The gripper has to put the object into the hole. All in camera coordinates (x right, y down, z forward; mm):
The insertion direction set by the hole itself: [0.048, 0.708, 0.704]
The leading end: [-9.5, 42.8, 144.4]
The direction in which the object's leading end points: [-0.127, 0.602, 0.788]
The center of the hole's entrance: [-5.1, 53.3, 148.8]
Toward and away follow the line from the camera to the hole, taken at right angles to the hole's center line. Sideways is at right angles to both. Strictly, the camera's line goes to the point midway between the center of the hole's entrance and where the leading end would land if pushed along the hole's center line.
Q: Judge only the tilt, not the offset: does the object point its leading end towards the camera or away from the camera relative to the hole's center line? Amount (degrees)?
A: away, 10°

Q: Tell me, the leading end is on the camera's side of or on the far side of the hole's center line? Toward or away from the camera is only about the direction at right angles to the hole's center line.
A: far side

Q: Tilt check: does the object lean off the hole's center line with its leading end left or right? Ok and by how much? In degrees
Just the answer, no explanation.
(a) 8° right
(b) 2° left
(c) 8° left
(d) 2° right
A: c

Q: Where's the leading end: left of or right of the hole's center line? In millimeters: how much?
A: left, 3.0 mm
